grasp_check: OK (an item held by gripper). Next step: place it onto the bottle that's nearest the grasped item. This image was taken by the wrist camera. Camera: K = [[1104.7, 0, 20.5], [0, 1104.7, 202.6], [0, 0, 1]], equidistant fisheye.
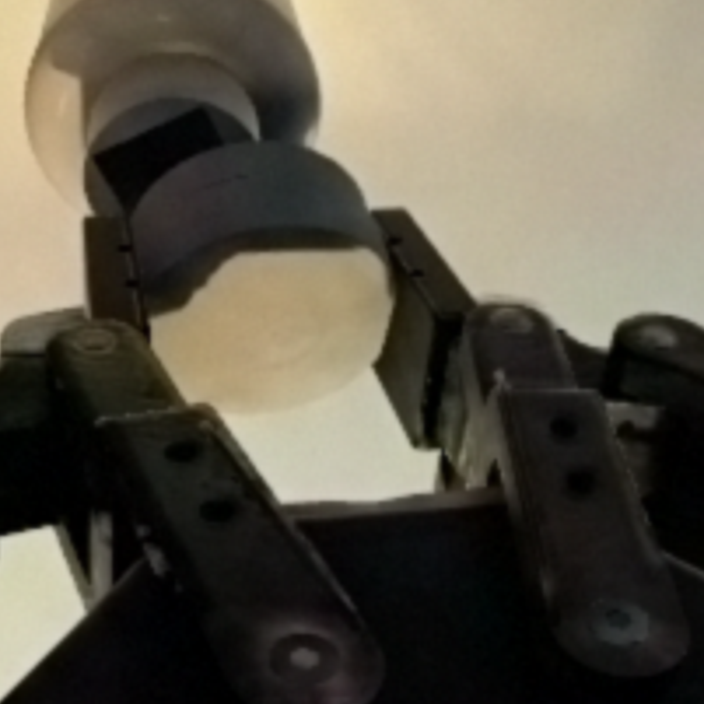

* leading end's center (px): (248, 240)
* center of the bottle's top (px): (174, 180)
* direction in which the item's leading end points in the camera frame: [0.01, -0.64, 0.77]
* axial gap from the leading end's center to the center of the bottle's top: 19.0 mm
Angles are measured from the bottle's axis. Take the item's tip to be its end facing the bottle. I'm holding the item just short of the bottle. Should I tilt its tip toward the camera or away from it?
Away from the camera.
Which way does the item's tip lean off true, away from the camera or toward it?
Toward
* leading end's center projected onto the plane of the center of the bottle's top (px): (241, 179)
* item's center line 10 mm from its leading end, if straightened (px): (252, 276)
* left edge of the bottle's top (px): (82, 187)
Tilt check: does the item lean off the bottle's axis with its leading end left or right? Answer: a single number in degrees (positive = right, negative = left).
-4
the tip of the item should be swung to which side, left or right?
right
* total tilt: 11 degrees
